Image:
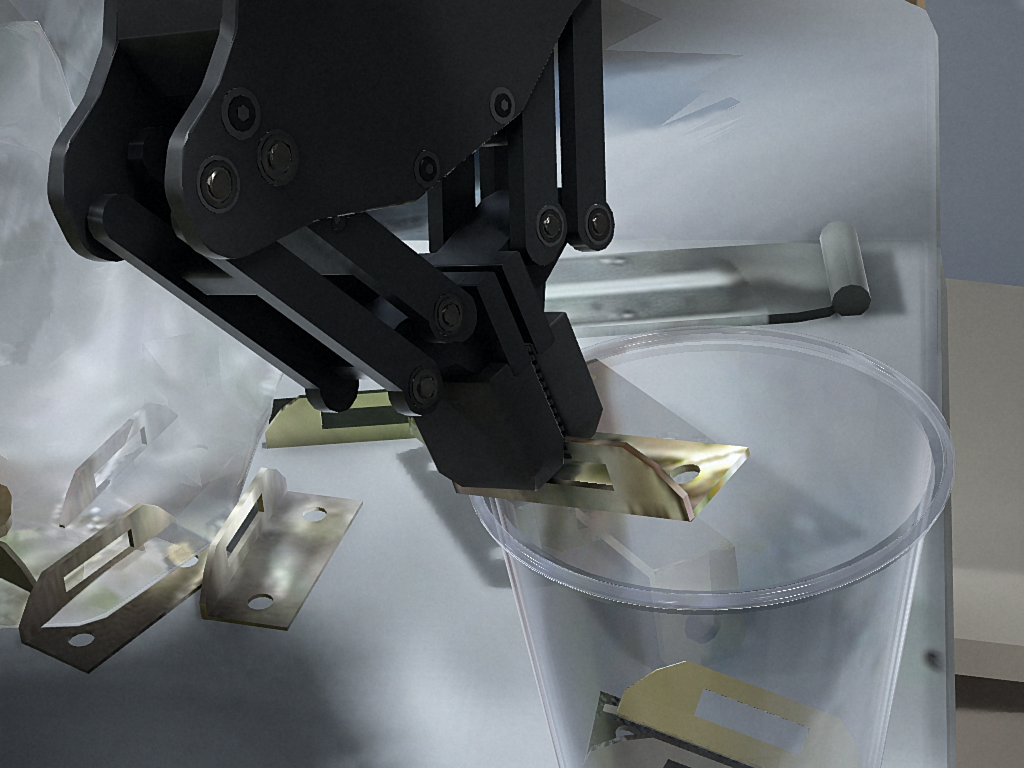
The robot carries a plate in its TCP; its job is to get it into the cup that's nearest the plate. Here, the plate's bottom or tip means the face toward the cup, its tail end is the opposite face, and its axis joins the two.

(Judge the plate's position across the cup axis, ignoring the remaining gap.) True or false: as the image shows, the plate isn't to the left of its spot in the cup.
False
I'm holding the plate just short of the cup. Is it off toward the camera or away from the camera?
It's off toward the camera.
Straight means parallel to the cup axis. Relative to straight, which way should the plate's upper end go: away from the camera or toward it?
Its upper end should go toward the camera.
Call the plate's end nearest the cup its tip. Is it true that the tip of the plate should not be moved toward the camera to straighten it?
Yes
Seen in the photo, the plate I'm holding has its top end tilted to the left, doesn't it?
Yes
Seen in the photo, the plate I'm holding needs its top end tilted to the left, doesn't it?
No
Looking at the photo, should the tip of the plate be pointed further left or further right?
It should be pointed further left.
